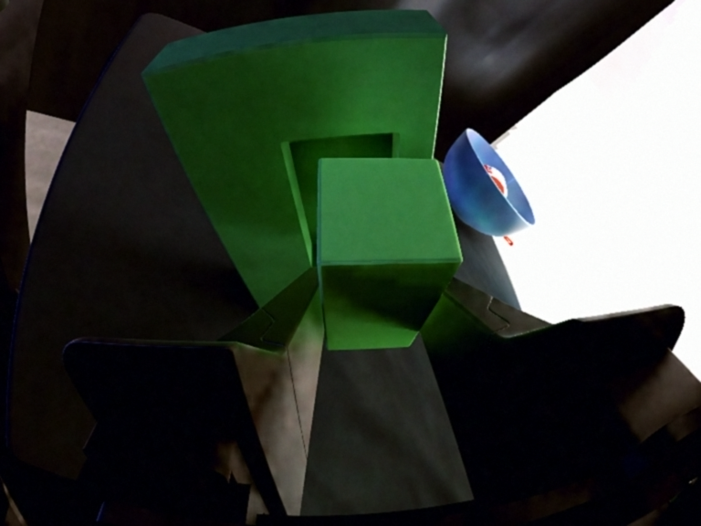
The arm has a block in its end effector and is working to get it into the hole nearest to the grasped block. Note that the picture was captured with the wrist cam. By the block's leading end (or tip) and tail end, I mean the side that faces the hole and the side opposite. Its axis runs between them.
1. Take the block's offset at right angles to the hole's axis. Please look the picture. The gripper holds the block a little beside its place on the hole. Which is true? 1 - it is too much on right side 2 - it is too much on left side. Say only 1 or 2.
1
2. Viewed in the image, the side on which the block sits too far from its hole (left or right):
Right
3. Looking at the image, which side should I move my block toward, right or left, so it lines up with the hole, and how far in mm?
Left, 6.9 mm
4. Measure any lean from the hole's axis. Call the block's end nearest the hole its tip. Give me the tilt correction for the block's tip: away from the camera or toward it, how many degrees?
Away from the camera, 5°
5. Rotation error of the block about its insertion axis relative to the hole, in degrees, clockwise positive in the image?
+5
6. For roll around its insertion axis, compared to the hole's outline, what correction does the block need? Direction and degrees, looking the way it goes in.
Counterclockwise 5°
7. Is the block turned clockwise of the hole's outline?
Yes.
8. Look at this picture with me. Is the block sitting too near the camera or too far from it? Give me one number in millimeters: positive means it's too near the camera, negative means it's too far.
+9.1 mm
